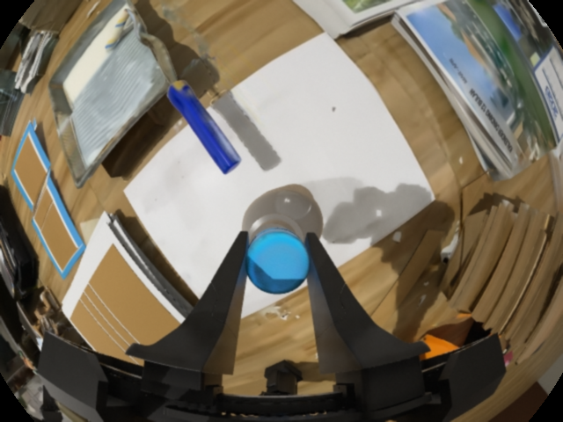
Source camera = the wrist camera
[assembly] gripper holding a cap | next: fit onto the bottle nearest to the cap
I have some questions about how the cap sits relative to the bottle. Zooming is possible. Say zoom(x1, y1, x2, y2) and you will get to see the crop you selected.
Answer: zoom(220, 200, 320, 300)
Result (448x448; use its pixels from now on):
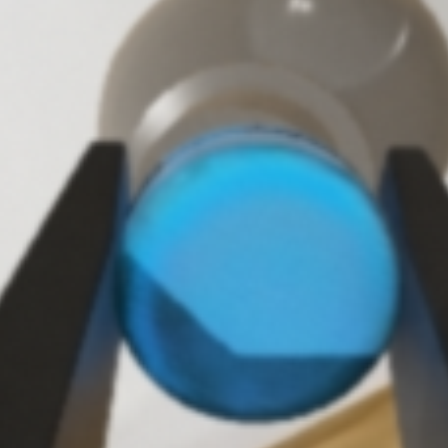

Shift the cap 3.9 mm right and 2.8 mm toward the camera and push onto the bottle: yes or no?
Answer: No. That move goes the wrong way. Swing the cap's tail end 5° left and 11° away from the camera, pivoting on its leading end. Move the cap 3.9 mm left and 2.8 mm toward the camera. Then slide it straight on.
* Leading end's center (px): (254, 257)
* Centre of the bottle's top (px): (234, 207)
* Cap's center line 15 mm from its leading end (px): (261, 290)
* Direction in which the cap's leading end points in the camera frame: [-0.07, -0.03, 1.00]
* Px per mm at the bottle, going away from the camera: 7.4
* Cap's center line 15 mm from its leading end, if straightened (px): (241, 312)
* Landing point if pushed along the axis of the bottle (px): (259, 236)
